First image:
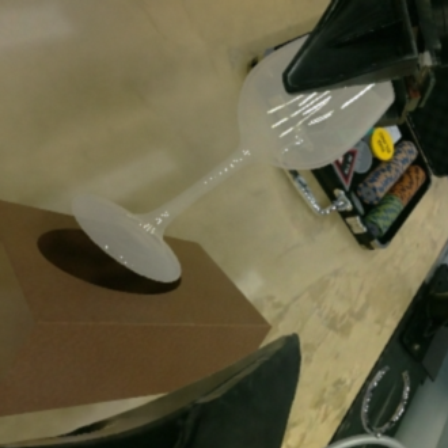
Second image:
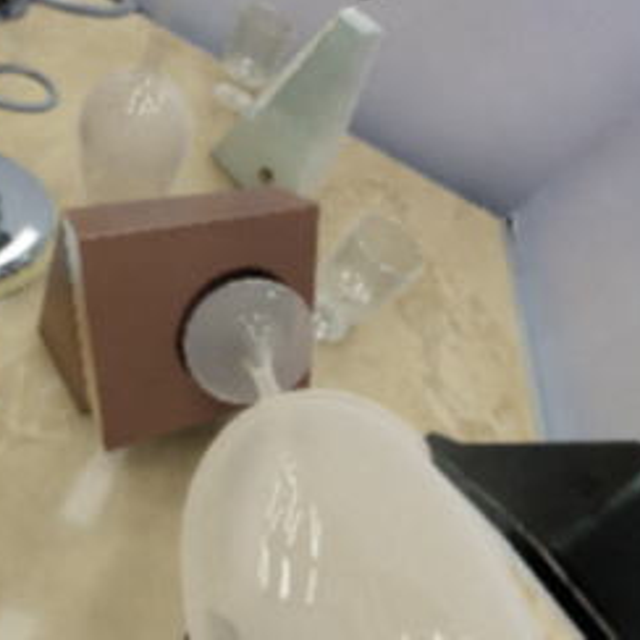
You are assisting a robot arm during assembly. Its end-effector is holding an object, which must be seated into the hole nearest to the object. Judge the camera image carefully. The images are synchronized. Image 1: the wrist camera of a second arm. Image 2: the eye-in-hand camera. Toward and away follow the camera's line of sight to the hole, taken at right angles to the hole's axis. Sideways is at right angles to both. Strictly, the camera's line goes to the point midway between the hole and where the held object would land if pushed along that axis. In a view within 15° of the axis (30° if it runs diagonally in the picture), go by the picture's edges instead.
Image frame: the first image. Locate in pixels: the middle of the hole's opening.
(117, 260)
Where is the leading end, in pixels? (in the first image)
(129, 241)
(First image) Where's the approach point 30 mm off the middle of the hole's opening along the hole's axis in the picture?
(140, 221)
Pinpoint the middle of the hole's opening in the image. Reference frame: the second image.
(239, 329)
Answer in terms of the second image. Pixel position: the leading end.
(251, 341)
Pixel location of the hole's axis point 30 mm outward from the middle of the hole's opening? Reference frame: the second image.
(263, 355)
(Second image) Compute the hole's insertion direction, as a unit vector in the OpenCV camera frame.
[-0.45, -0.33, 0.83]
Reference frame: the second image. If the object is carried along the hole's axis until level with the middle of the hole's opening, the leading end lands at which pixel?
(239, 329)
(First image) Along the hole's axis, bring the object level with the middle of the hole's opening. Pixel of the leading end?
(117, 260)
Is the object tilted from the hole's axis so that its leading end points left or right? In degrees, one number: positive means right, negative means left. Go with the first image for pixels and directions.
-20.1
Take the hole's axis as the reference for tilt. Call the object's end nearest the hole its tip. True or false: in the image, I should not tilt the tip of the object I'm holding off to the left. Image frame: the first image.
True
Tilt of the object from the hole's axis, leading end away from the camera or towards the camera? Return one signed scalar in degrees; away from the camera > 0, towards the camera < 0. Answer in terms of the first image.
-1.2
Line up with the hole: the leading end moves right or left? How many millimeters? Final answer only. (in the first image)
0.0 mm
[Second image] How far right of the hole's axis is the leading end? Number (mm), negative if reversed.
0.0
